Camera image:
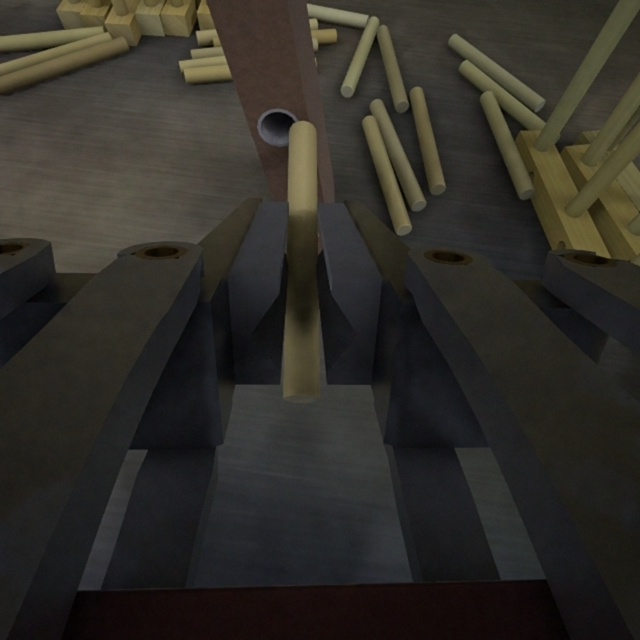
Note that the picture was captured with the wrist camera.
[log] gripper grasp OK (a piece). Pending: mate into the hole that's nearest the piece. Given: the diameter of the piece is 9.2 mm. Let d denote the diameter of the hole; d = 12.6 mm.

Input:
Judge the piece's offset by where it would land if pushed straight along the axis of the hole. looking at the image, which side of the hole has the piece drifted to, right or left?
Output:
right
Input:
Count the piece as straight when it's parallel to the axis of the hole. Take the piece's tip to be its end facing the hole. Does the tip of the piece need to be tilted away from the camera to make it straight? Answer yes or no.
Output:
yes
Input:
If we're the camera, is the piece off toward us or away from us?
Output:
toward us
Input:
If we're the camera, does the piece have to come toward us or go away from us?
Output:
away from us
